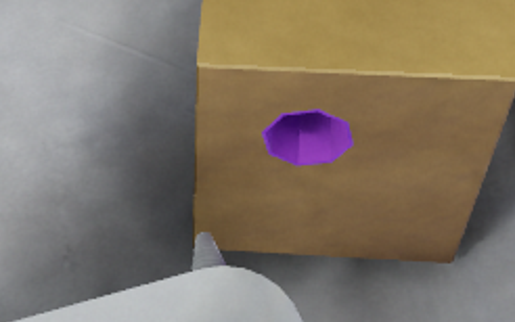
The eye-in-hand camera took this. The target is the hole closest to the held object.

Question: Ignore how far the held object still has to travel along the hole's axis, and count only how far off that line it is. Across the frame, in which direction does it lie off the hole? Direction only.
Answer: left
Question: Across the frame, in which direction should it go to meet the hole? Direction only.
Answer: right
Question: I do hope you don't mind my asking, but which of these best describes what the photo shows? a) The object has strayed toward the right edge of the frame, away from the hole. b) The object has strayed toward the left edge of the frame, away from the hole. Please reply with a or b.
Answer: b
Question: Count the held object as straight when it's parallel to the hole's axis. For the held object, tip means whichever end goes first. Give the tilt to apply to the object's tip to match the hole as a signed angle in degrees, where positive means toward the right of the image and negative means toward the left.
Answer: +12°
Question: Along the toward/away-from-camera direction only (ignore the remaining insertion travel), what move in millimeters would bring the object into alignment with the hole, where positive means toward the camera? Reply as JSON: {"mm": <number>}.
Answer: {"mm": -5.6}
